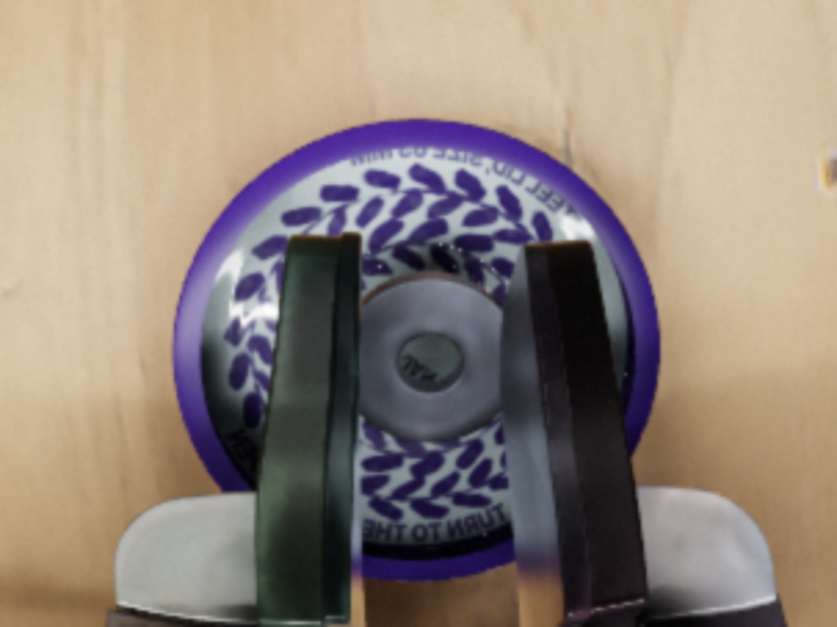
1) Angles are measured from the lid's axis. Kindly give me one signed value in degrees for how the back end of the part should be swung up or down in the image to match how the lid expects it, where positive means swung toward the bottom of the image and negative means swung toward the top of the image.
-9°
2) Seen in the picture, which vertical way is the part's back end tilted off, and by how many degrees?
Down, 9°
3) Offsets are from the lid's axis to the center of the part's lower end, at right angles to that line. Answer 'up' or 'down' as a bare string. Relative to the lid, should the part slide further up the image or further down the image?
down
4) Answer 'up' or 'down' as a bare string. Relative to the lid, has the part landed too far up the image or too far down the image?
up
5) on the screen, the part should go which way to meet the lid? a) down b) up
a
